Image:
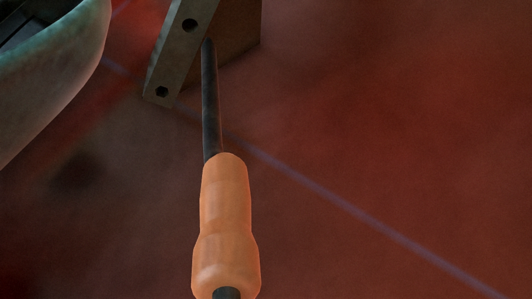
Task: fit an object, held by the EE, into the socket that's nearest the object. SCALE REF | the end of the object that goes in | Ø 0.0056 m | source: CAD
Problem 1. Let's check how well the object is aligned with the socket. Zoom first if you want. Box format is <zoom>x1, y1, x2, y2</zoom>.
<zoom>160, 0, 260, 100</zoom>
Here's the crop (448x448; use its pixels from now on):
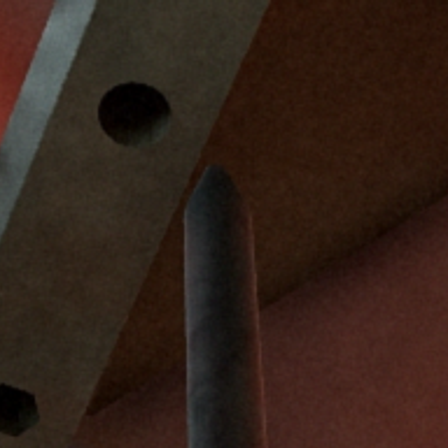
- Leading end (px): [216, 174]
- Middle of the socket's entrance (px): [134, 115]
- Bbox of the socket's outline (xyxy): [97, 82, 171, 147]
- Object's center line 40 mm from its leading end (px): [219, 422]
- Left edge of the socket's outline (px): [97, 111]
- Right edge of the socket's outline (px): [171, 118]
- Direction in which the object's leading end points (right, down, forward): [-0.09, -0.62, 0.78]
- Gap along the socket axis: 4.4 mm
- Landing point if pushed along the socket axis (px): [217, 148]
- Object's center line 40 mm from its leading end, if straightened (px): [204, 446]
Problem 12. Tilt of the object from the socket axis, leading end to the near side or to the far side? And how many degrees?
Far side, 3°
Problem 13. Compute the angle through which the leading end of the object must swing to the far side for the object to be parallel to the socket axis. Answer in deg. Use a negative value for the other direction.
-3
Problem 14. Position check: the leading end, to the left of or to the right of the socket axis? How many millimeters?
Right, 7.2 mm
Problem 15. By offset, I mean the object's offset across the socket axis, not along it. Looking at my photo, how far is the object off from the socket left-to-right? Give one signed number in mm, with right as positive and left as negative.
+7.2 mm
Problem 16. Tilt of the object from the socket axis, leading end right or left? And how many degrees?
Left, 1°
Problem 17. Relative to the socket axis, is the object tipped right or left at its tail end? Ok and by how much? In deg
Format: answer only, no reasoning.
Right, 1°
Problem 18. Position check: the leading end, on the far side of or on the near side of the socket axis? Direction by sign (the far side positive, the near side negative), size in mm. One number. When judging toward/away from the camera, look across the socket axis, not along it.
2.5
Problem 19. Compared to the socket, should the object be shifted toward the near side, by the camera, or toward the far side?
Toward the near side, 2.5 mm.
